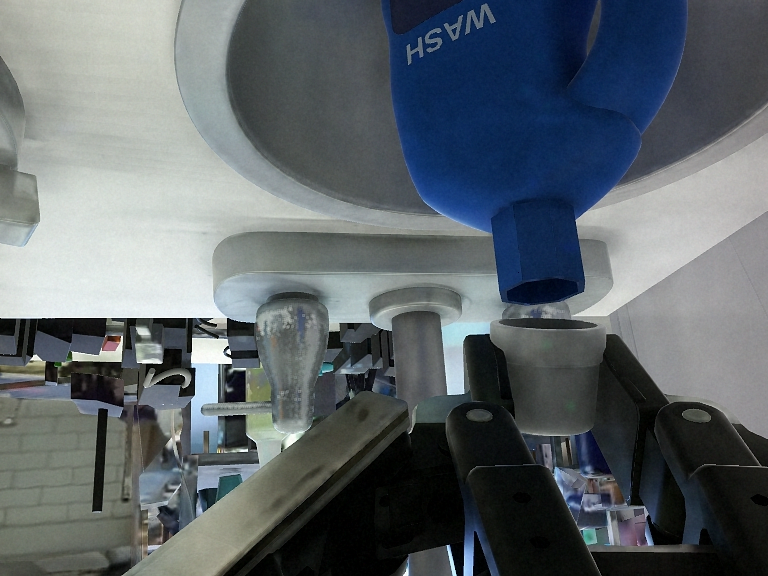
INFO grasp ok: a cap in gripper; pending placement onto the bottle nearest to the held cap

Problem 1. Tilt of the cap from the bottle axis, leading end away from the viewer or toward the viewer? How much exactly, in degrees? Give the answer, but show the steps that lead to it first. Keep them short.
If it were straight, the cap would be seen about 74° from end-on
It's seen about 96° from end-on
Its tail end leans 96 - 74 = 22° away from the viewer, so its leading end points toward the viewer
Final answer: 22° toward
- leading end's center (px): (547, 323)
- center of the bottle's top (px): (542, 292)
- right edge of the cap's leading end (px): (606, 325)
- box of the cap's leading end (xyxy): [489, 317, 606, 330]
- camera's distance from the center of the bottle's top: 16.8 cm
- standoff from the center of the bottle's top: 7.5 mm
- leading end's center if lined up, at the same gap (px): (547, 323)
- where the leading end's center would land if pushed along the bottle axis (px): (542, 291)
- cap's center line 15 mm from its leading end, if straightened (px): (557, 389)
